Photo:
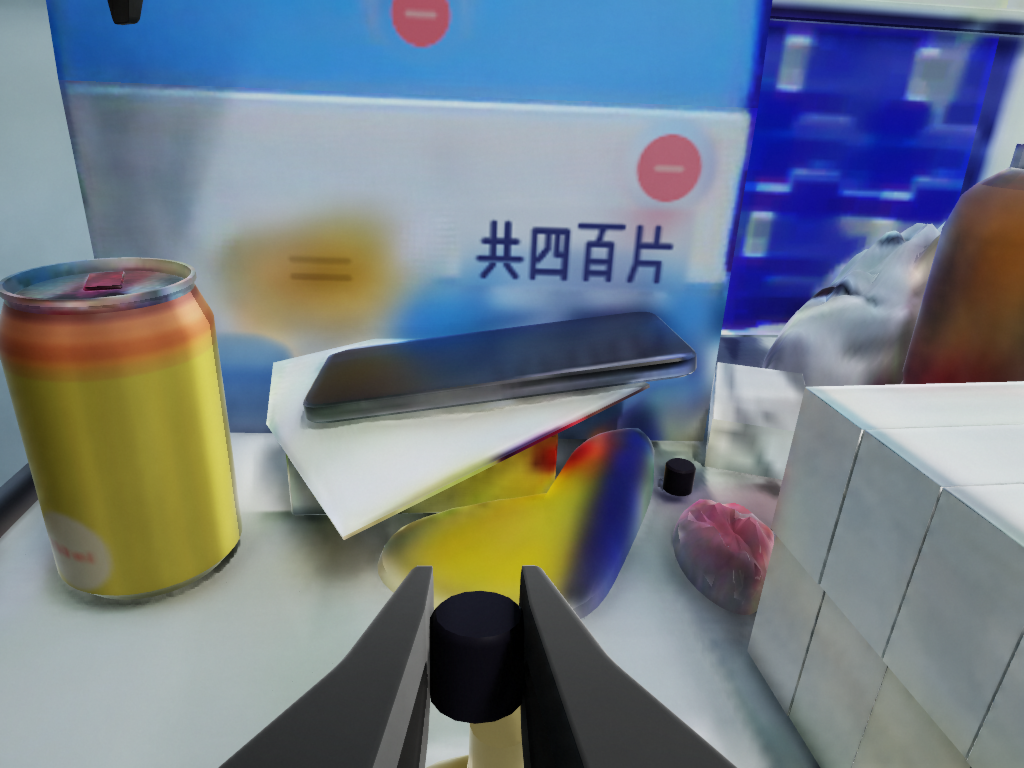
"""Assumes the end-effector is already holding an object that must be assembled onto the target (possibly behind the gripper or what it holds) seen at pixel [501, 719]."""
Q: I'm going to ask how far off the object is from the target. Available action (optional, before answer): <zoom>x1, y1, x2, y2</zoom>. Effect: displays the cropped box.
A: <zoom>360, 538, 590, 768</zoom>
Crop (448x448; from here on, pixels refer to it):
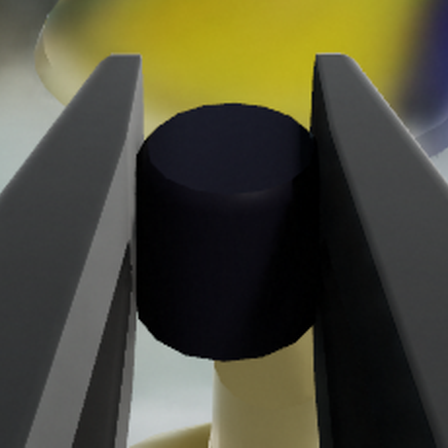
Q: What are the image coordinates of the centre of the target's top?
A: (275, 354)
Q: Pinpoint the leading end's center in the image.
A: (228, 301)
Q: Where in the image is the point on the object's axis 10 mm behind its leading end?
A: (230, 191)
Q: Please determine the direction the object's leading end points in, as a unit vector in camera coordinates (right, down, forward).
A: [-0.03, 0.98, 0.22]
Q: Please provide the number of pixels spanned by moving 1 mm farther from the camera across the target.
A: 9.1
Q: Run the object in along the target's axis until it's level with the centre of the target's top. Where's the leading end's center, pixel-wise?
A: (225, 442)
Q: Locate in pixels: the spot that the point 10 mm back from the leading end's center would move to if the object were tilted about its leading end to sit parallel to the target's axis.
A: (231, 206)
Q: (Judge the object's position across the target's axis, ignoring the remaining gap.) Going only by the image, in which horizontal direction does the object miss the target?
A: Leftward
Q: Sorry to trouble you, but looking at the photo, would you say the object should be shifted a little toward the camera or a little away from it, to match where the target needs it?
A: away
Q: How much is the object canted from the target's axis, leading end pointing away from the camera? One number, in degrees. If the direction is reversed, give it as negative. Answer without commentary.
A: -10
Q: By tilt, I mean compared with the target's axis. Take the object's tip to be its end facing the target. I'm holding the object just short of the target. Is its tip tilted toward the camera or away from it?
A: Toward the camera.
